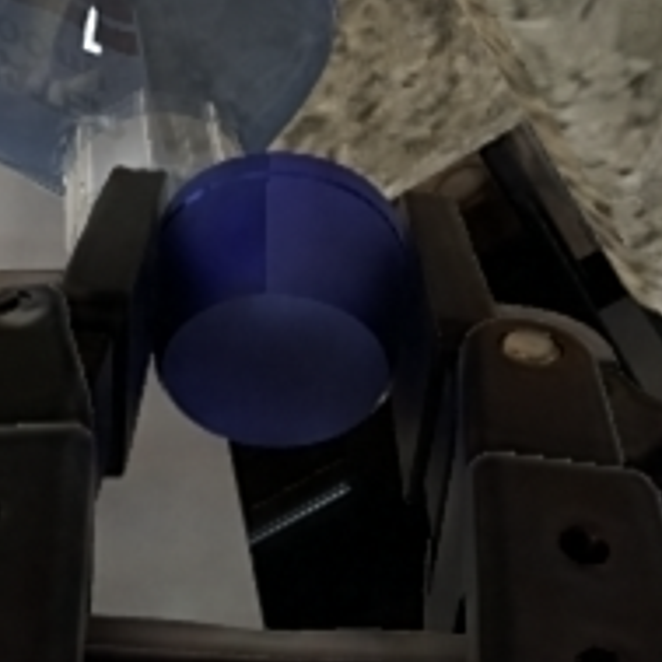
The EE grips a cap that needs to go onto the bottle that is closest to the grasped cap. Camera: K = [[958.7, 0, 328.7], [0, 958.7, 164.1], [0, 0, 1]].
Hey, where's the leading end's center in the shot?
[281, 246]
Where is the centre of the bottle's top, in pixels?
[165, 238]
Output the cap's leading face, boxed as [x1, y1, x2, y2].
[157, 146, 403, 332]
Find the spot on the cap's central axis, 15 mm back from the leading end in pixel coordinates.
[277, 332]
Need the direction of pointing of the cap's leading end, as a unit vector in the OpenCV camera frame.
[-0.01, -0.60, 0.80]
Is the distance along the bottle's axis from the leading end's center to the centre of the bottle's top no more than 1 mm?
No
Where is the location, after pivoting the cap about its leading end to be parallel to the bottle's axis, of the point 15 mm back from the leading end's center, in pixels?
[304, 333]
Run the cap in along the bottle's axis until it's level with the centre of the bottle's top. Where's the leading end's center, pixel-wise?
[268, 202]
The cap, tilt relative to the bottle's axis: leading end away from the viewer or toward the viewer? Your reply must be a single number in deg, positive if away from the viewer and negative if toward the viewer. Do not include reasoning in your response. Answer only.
3
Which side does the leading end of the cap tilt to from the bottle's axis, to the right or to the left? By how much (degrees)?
12 degrees right
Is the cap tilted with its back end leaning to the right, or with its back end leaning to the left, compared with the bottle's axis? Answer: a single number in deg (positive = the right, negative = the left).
-12
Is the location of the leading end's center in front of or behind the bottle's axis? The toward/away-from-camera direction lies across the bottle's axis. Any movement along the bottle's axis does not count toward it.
In front
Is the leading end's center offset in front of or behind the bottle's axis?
In front
